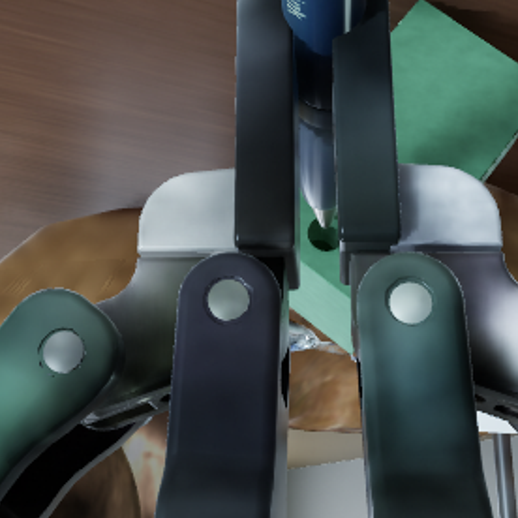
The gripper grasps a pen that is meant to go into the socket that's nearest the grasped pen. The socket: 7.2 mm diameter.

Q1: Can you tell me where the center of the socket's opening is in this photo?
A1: (325, 233)
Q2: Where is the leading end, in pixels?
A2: (325, 224)
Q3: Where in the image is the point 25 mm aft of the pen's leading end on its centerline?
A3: (325, 174)
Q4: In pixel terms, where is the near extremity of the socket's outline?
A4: (320, 250)
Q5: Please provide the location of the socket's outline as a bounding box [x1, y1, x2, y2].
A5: [307, 216, 344, 251]
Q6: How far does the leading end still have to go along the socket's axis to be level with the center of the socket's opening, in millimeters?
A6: 0.9 mm
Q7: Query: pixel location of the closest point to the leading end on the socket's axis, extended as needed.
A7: (326, 232)
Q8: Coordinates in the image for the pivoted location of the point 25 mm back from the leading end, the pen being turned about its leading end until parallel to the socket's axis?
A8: (340, 179)
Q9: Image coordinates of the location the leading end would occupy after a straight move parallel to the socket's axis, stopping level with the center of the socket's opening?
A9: (325, 225)
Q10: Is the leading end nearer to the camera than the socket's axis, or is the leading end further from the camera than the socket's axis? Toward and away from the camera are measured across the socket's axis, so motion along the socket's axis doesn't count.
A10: Further
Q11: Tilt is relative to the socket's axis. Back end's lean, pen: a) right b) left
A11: b
